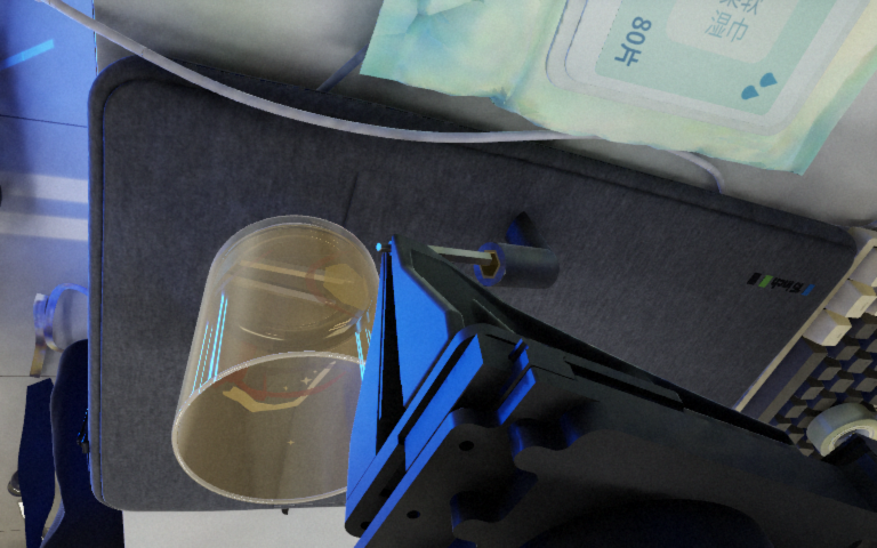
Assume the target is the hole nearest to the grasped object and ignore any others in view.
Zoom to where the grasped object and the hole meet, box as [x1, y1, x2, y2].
[420, 210, 540, 330]
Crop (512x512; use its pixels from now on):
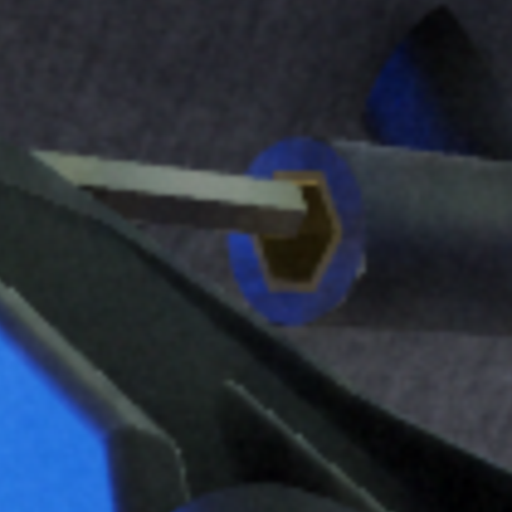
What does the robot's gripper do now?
Move the grasped object 1.8 mm toward the bottom of the picture and 1.6 mm away from the viewer. Then slide it straight in.
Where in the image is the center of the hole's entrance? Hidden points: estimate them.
(294, 231)
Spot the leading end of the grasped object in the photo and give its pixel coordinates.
(285, 210)
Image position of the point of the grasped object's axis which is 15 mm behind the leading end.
(161, 196)
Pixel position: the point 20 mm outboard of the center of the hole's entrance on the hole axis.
(131, 216)
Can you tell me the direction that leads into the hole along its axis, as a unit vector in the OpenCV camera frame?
[0.75, 0.05, 0.66]
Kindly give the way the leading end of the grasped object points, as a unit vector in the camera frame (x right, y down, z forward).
[0.76, 0.06, 0.65]
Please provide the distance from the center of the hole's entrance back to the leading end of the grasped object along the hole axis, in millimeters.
3.0
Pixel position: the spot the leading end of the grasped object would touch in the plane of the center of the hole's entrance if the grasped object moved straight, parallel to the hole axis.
(309, 212)
